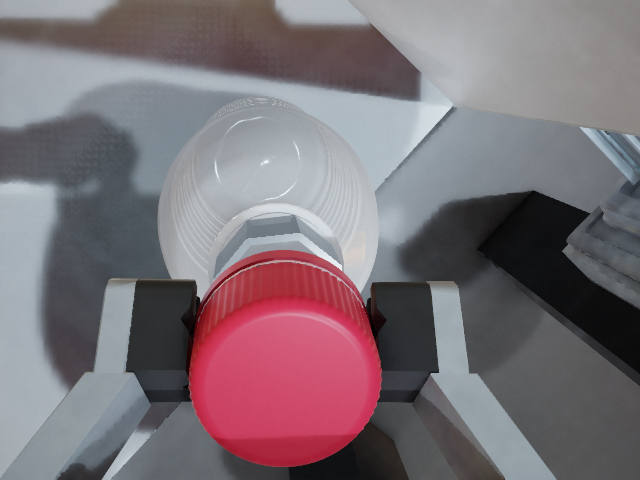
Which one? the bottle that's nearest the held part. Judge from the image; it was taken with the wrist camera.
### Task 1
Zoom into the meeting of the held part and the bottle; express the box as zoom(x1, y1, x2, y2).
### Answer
zoom(100, 170, 380, 450)
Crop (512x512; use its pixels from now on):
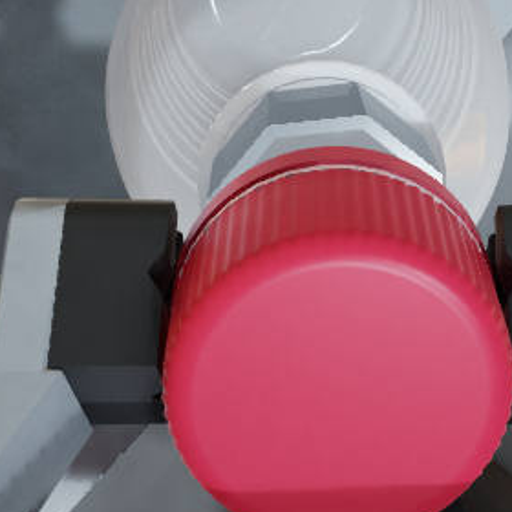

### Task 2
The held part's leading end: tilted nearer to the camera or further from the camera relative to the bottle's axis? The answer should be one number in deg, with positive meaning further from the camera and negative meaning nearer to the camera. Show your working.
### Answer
If it were straight, the held part would be seen about 20° from end-on
It's seen about 25° from end-on
Its tail end leans 25 - 20 = 5° further from the camera, so its leading end points nearer to the camera
Final answer: -5

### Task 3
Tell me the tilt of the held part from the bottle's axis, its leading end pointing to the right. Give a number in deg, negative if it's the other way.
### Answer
2

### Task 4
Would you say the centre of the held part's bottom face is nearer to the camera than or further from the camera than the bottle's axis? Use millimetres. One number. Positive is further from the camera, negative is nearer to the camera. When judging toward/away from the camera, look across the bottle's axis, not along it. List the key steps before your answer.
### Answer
Leading end at (334, 293), bottle at (330, 233)
Gap along the axis ≈ 6.1 mm
Pushed straight on, it lands at (331, 273)
Its miss has a component of 39.3 px further from the camera
Scale that way ≈ 9.11 px/mm
Offset = 39.3 / 9.11 = 4.3 mm
Final answer: 4.3

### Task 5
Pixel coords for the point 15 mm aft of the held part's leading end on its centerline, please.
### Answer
(338, 365)

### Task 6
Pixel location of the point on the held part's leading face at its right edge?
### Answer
(489, 272)

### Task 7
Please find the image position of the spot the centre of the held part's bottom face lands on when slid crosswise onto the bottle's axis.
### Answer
(332, 252)

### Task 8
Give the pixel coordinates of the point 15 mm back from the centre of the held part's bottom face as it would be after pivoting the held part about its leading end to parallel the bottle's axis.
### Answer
(341, 351)
